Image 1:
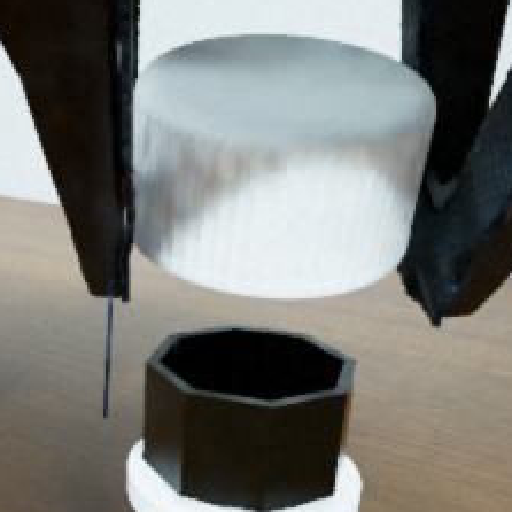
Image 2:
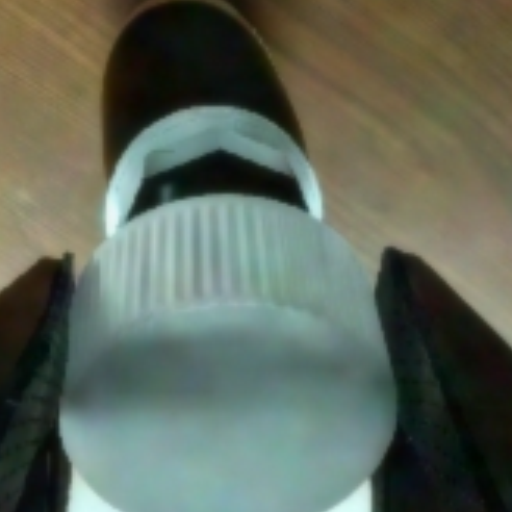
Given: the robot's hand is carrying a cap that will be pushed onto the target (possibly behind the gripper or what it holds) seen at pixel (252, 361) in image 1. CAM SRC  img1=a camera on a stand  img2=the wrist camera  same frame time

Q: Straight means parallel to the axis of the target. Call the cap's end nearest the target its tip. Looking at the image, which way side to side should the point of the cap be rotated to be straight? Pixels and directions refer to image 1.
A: Right

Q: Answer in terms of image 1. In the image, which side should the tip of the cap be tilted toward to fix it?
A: Right

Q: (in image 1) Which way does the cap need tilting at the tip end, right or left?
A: Right

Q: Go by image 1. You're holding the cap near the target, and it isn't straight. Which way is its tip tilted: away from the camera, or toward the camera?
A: away

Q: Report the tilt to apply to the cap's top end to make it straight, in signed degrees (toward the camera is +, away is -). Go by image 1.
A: -14°

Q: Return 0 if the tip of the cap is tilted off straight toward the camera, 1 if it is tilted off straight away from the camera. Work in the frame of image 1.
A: 1

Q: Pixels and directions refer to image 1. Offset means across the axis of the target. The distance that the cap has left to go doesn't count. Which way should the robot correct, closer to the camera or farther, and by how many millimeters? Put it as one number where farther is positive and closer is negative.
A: +1.7 mm

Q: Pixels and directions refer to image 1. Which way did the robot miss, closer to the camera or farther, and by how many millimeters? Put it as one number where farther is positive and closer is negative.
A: -1.7 mm

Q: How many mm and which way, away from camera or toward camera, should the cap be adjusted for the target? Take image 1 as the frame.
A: 1.7 mm away from the camera.
